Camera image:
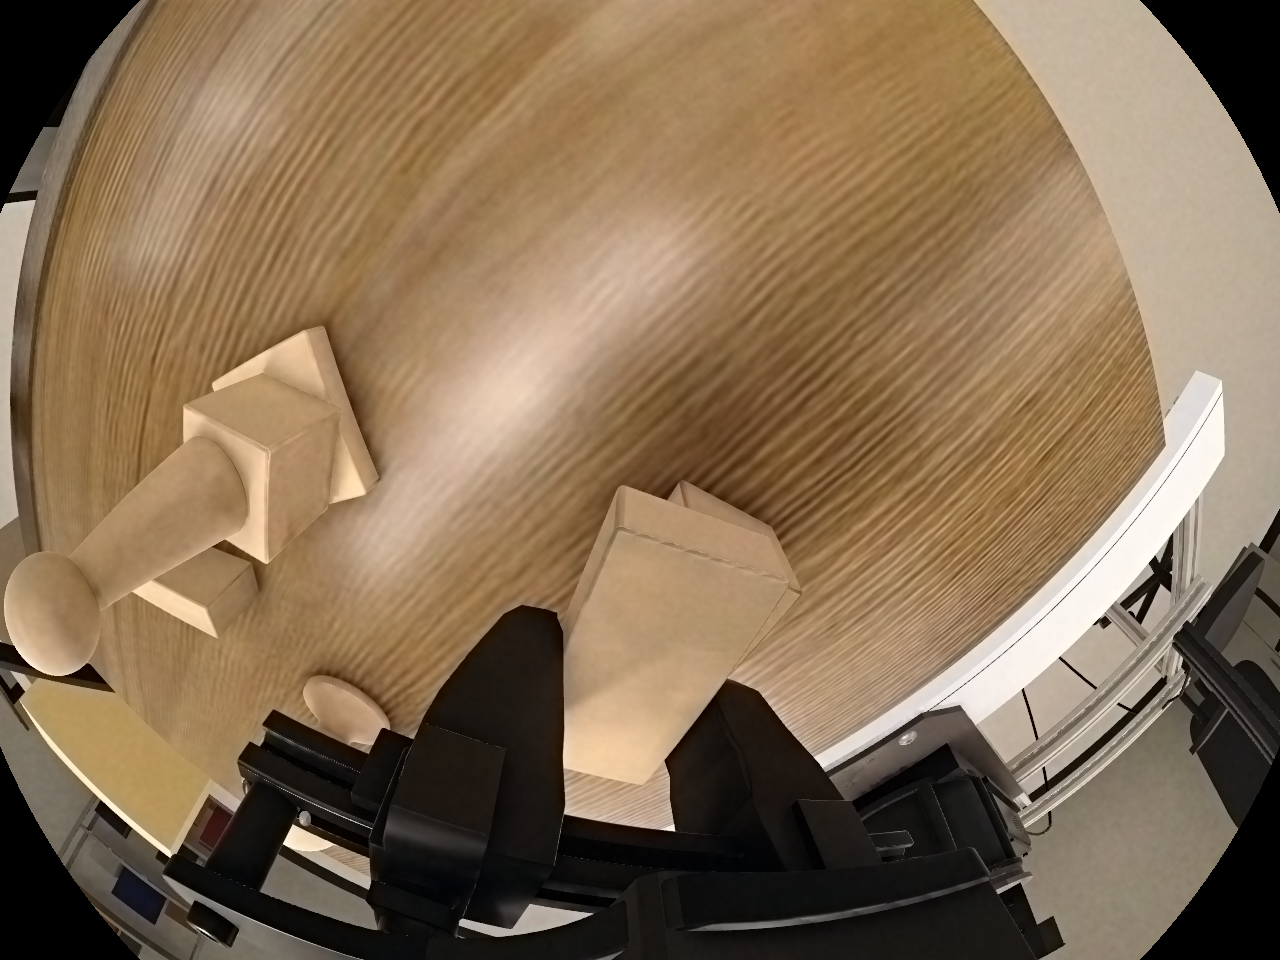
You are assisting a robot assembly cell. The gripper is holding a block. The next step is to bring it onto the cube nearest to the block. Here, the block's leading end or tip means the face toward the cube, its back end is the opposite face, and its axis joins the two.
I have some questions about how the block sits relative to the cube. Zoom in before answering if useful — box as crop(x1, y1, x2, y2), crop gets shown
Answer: crop(350, 350, 830, 830)
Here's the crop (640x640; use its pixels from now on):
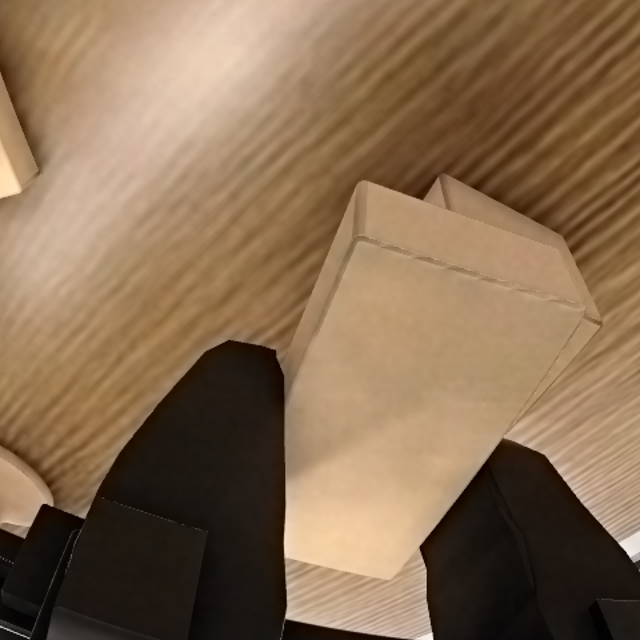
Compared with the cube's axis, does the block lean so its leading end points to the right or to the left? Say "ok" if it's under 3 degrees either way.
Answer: ok
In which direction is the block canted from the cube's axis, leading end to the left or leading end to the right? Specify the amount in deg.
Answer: Left, 0.7 degrees
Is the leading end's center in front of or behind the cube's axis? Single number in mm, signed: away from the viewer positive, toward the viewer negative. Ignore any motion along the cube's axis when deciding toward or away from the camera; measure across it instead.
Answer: -6.3
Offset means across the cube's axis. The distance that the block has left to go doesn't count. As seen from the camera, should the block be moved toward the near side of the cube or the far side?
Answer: far
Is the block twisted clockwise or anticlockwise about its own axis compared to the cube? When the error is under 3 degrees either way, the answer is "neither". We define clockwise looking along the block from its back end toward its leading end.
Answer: Anticlockwise
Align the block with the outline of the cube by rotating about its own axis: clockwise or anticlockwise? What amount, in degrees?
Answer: Clockwise, 7.2 degrees
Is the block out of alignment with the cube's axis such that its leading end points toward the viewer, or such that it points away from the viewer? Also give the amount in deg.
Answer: Away, 0.6 degrees
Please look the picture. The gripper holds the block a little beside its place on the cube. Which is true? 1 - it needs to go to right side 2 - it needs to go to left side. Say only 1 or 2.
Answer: 1
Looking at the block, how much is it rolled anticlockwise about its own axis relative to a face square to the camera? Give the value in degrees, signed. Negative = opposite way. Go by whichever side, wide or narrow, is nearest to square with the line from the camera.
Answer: -21.7
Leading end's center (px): (377, 385)
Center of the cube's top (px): (486, 359)
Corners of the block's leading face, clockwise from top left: (359, 176), (563, 248), (390, 517), (235, 478)
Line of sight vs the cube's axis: 41.7 degrees
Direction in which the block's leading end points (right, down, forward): [-0.02, -0.40, 0.92]
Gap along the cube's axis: 10.4 mm
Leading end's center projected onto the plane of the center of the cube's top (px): (378, 341)
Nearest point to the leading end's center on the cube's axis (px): (495, 402)
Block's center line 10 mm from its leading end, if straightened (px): (377, 435)
